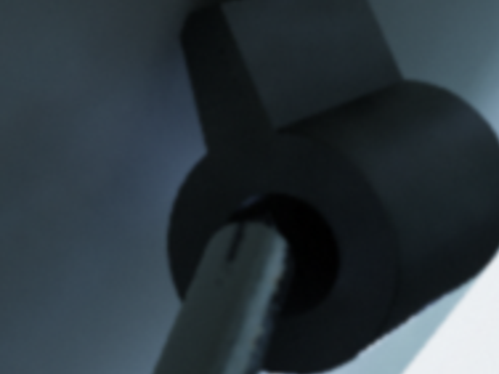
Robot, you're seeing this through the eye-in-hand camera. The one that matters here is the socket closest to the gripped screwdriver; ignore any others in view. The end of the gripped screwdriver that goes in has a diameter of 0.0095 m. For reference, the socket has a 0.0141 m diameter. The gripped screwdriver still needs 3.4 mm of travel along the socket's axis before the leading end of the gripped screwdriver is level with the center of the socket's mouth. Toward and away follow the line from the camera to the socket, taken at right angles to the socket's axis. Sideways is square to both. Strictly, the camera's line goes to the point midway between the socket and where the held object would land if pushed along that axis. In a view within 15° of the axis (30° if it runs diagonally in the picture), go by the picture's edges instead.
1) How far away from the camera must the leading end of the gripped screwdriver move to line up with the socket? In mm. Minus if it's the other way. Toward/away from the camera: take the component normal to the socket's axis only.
2
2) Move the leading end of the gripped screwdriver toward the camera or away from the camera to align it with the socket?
Away
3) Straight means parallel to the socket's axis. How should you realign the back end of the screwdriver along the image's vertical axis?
Tilt it up
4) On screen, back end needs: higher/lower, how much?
Higher, 18°
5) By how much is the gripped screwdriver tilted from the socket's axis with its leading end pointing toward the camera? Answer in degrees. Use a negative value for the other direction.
-7
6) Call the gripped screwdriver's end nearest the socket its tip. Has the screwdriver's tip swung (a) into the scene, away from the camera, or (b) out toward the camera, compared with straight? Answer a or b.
a
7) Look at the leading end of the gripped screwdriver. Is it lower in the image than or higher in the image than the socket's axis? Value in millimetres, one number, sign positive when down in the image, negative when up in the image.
-4
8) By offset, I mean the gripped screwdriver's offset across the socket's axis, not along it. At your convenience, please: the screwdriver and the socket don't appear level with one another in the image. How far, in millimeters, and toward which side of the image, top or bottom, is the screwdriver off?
Toward the top, 4 mm
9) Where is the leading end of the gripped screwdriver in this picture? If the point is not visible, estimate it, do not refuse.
[267, 217]
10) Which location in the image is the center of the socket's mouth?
[279, 255]
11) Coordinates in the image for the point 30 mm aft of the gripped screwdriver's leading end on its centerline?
[220, 345]
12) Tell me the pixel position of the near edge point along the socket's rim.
[331, 229]
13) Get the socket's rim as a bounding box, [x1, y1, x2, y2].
[221, 193, 338, 317]
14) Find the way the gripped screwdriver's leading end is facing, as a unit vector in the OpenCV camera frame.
[0.17, -0.39, 0.90]
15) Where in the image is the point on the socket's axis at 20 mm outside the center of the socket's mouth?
[202, 295]
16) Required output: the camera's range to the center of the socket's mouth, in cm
24.7 cm
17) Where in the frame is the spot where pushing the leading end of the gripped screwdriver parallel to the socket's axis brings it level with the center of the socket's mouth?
[279, 211]
